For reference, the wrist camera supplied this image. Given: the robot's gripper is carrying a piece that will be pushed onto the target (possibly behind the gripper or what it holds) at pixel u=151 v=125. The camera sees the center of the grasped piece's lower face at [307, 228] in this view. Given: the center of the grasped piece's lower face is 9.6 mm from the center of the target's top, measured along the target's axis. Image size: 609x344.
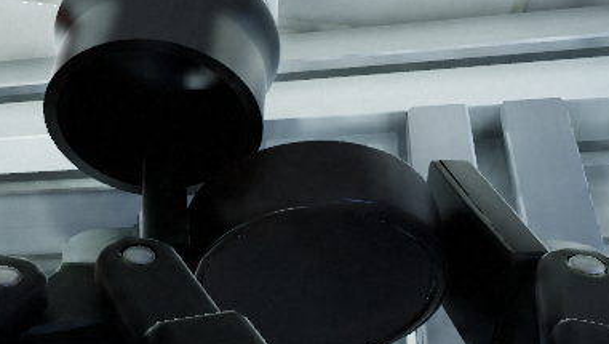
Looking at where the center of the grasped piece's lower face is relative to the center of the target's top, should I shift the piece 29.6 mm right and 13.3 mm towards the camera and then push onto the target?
No. That move goes the wrong way. Swing the piece's tail end 6° left and 3° away from the camera, pivoting on its leading end. Move the piece 29.6 mm left and 13.3 mm towards the camera. Then guide it straight on.
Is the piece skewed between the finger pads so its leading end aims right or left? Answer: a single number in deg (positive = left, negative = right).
-1
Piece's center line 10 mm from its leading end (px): [313, 272]
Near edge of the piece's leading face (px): [324, 138]
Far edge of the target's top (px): [152, 197]
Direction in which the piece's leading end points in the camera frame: [0.05, -0.70, 0.71]
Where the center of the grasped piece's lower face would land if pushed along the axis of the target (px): [308, 188]
